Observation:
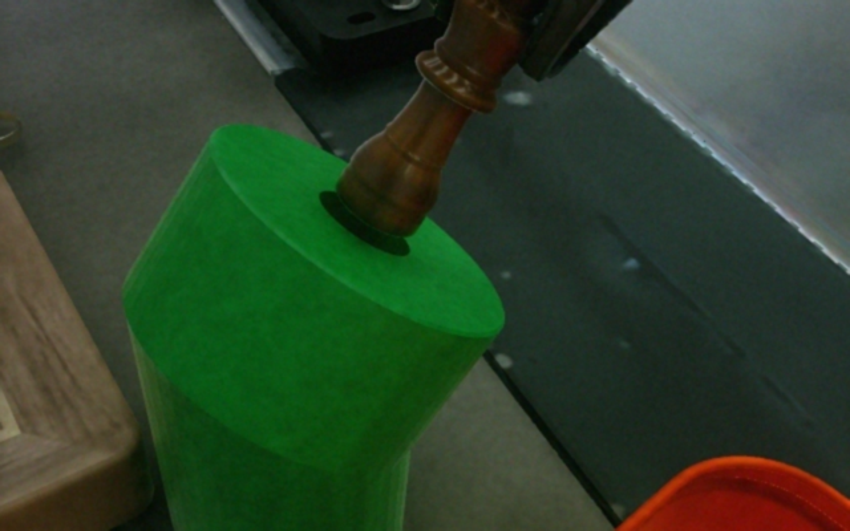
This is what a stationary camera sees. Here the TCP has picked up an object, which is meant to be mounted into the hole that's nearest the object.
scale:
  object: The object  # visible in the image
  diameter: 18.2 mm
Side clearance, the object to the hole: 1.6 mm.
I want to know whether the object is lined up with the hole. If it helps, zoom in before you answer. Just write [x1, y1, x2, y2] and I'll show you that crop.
[220, 0, 650, 430]
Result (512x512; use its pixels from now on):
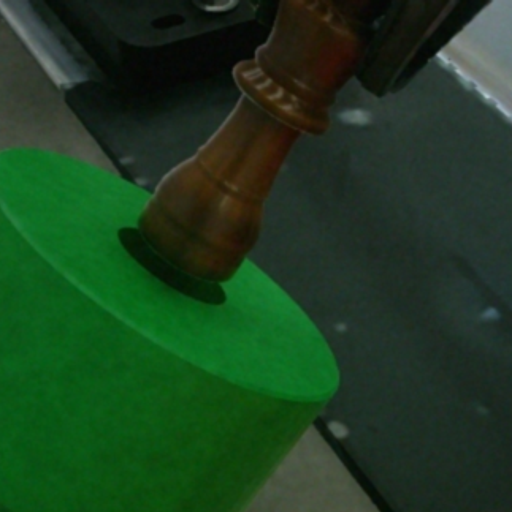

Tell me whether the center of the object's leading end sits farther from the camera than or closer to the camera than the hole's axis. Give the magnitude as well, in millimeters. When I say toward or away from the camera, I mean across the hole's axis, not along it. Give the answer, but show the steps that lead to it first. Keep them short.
Leading end at [184, 248], hole at [172, 265]
Gap along the axis ≈ 5.1 mm
Pushed straight in, it lands at [167, 273]
Its miss has a component of 9.5 px closer to the camera
Scale that way ≈ 1.76 px/mm
Offset = 9.5 / 1.76 = 5.4 mm
Answer: 5.4 mm closer

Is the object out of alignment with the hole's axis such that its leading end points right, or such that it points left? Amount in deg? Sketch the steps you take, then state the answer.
Leading end at [184, 248]
30 mm back along its center line: [284, 95]
If it were straight, that would be at [289, 94]
The difference has a component of 3.4 px left
At about 6.53 px/mm, that's 3.4 / 6.53 = 0.5 mm
Its rear end leans asin(0.5 / 30) = 1° that way, so its leading end points right
Answer: 1° right

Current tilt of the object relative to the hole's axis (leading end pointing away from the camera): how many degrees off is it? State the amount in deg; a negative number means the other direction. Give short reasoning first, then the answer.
If it were straight, the object would be seen about 74° from end-on
It's seen about 68° from end-on
Its rear end leans 74 - 68 = 6° closer to the camera, so its leading end points farther from the camera
Answer: 6

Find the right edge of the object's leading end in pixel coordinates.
[231, 279]

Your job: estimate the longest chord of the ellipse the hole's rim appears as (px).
128

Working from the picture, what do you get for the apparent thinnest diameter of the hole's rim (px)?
37

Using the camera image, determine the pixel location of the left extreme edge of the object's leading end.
[137, 217]

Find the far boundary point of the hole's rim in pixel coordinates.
[182, 250]

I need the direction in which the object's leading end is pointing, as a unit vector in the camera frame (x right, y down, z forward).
[-0.52, 0.76, 0.39]

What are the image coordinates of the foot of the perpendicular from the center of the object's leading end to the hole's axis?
[189, 241]
